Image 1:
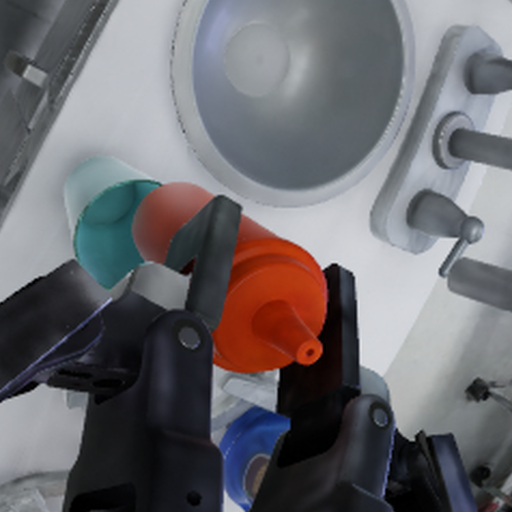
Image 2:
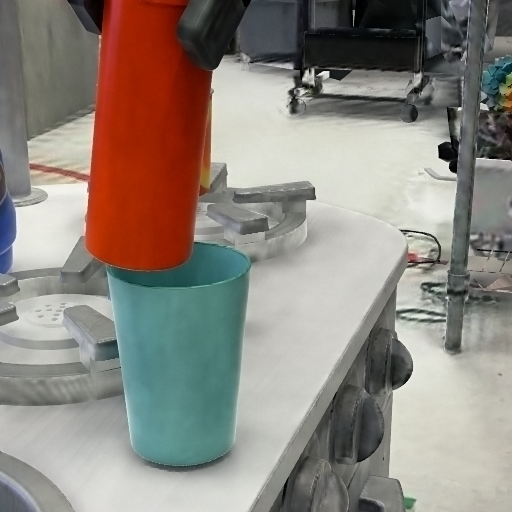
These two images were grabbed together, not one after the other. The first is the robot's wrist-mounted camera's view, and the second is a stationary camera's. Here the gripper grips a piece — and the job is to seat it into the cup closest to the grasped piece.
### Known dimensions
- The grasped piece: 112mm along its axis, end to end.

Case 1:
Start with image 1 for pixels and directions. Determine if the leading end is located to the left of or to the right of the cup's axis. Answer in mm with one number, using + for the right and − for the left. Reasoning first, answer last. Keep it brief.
Leading end at (177, 226), cup at (136, 239)
Gap along the axis ≈ 7.9 mm
Pushed straight in, it lands at (170, 219)
Its miss has a component of 34.6 px to the right
Scale that way ≈ 2.49 px/mm
Offset = 34.6 / 2.49 = 13.9 mm
Final answer: 13.9
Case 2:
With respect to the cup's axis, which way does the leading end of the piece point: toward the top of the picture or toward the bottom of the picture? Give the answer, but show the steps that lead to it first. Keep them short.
Leading end at (177, 226)
50 mm back along its center line: (216, 265)
If it were straight, that would be at (234, 279)
The difference has a component of 16.4 px toward the top of the picture
At about 2.97 px/mm, that's 16.4 / 2.97 = 5.5 mm
Its tail end leans asin(5.5 / 50) = 6° that way, so its leading end points toward the bottom of the picture
Final answer: down
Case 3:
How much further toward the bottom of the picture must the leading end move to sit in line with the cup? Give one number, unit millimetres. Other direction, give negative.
6.7
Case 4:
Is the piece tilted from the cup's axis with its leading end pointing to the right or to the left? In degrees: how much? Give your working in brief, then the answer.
Leading end at (177, 226)
50 mm back along its center line: (216, 265)
If it were straight, that would be at (234, 279)
The difference has a component of 17.7 px to the left
At about 3.17 px/mm, that's 17.7 / 3.17 = 5.6 mm
Its tail end leans asin(5.6 / 50) = 6° that way, so its leading end points to the right
Final answer: 6 degrees right
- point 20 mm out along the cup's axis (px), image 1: (151, 258)
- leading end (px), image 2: (138, 249)
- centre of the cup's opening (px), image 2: (179, 263)
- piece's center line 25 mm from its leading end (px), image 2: (145, 177)
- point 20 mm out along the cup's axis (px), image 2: (178, 206)
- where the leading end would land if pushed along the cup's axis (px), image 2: (139, 272)
